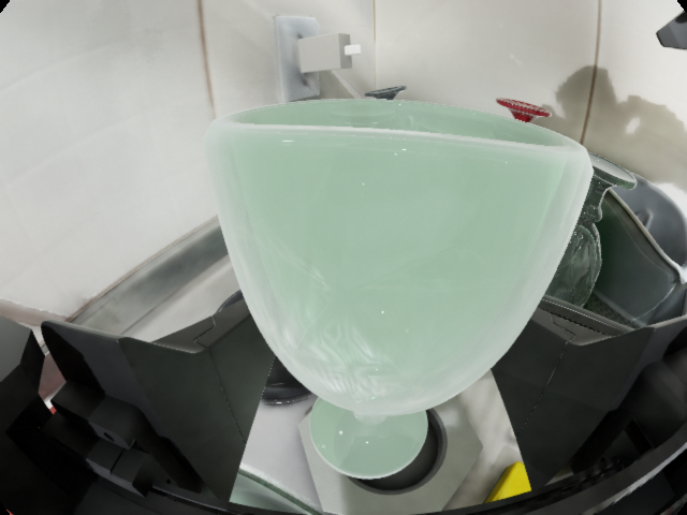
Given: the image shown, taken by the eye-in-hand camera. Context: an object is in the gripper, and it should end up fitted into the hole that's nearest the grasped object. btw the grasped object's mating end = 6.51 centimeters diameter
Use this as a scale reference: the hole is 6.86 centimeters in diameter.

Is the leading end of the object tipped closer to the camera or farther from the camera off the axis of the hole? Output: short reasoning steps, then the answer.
Leading end at (368, 424)
50 mm back along its center line: (375, 379)
If it were straight, that would be at (373, 388)
The difference has a component of 9.6 px farther from the camera
At about 2.1 px/mm, that's 9.6 / 2.1 = 4.6 mm
Its tail end leans asin(4.6 / 50) = 5° that way, so its leading end points closer to the camera
Answer: Closer
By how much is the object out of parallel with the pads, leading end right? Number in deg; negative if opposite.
0
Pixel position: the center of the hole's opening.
(391, 440)
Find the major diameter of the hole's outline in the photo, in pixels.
105 px
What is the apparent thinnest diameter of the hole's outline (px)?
95 px
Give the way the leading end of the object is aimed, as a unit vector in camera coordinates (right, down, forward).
[0.01, 0.83, 0.56]
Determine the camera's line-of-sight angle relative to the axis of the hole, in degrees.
16 degrees
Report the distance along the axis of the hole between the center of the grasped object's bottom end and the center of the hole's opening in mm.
Unclear at this size: probably 28 to 49 mm. A closer look would help.
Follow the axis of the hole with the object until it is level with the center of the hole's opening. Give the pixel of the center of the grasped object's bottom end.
(366, 438)
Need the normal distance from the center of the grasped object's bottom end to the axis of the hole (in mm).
16.2 mm
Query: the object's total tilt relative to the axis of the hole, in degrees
5 degrees
